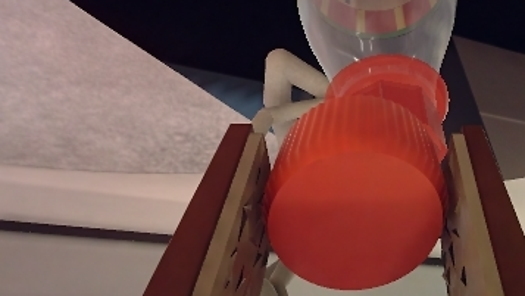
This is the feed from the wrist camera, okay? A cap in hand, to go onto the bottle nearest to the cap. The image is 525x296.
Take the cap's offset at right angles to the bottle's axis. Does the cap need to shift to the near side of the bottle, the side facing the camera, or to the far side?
far
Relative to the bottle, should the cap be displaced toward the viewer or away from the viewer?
Away from the viewer
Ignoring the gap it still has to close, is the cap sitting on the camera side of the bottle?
Yes
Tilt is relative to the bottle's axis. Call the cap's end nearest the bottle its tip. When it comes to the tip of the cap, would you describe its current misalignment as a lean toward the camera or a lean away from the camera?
Away
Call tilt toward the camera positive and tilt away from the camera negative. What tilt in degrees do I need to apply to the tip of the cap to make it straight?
+17°
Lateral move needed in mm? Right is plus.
6.9 mm
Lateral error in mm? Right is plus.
-6.9 mm
